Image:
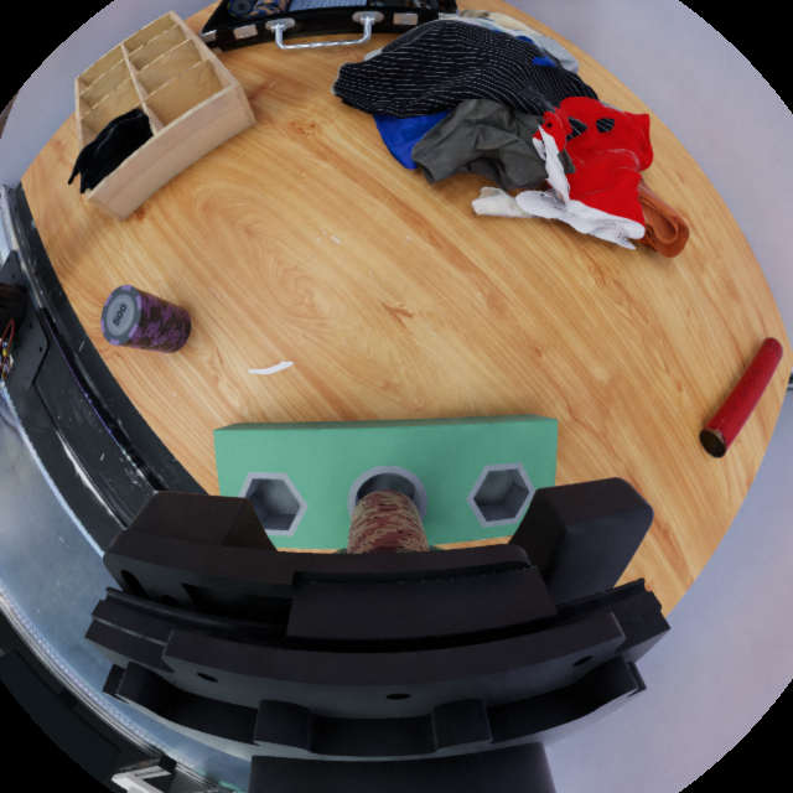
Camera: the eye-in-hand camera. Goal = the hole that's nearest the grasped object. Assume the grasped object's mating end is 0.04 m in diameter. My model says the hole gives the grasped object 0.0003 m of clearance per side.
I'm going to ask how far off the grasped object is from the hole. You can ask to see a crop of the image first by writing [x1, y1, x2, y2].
[320, 450, 450, 580]
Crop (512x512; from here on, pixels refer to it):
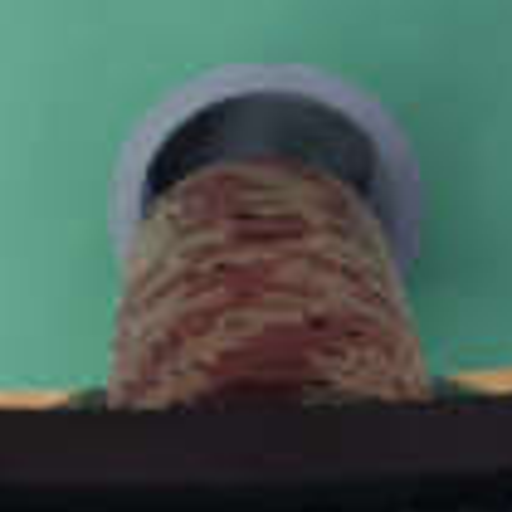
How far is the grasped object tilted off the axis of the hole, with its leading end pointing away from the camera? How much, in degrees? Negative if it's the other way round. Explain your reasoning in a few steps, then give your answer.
If it were straight, the grasped object would be seen about 23° from end-on
It's seen about 25° from end-on
Its back end leans 25 - 23 = 2° further from the camera, so its leading end points nearer to the camera
So: -2
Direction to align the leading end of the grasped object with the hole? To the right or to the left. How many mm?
right, 2.4 mm
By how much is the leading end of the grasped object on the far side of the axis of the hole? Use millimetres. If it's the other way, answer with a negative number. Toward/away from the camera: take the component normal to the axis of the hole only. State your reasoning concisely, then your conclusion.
Leading end at x=259, y=279, hole at x=268, y=215
Gap along the axis ≈ 11.9 mm
Pushed straight in, it lands at x=256, y=250
Its miss has a component of 33.2 px further from the camera
Scale that way ≈ 5.86 px/mm
Offset = 33.2 / 5.86 = 5.7 mm
So: 5.7
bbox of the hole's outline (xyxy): [139, 91, 394, 331]
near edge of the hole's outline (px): x=254, y=92
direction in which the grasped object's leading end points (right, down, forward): [-0.06, -0.06, 1.00]
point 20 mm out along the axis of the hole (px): x=274, y=264
